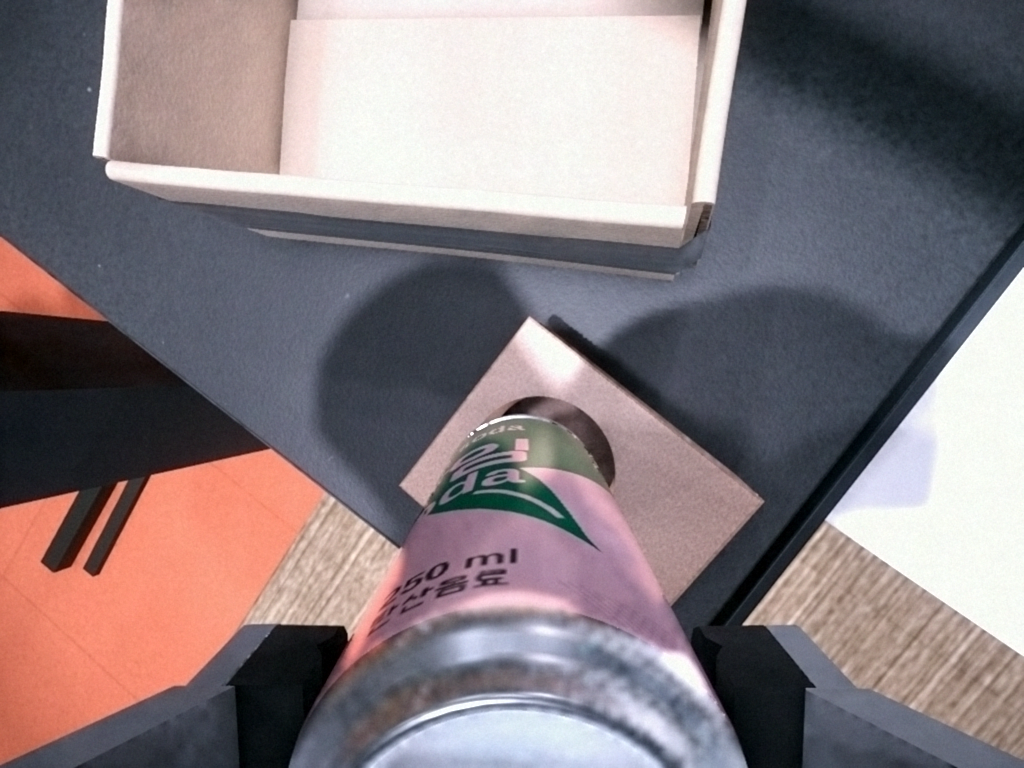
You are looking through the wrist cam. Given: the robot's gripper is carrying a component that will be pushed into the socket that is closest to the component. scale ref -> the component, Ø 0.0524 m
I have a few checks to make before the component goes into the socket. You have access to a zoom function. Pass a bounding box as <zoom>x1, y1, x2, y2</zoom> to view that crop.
<zoom>150, 198, 720, 768</zoom>
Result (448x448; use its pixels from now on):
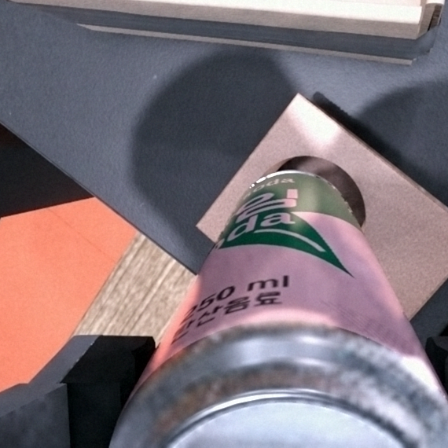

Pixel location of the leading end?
(292, 229)

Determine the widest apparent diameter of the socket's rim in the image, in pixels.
120

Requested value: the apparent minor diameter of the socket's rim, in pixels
115

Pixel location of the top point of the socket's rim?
(305, 155)

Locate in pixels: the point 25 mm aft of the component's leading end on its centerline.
(291, 249)

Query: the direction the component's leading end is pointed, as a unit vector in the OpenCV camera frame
[0.02, -0.11, 0.99]

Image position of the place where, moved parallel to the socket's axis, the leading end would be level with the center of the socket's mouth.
(297, 223)

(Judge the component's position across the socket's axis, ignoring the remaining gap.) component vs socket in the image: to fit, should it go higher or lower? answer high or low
high

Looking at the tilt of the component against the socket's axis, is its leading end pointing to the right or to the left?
Left

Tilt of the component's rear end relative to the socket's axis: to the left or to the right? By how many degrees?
10° right

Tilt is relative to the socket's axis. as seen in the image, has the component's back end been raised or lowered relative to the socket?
it's been lowered.

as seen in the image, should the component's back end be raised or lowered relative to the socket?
it should be raised.

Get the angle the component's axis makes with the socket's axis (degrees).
11
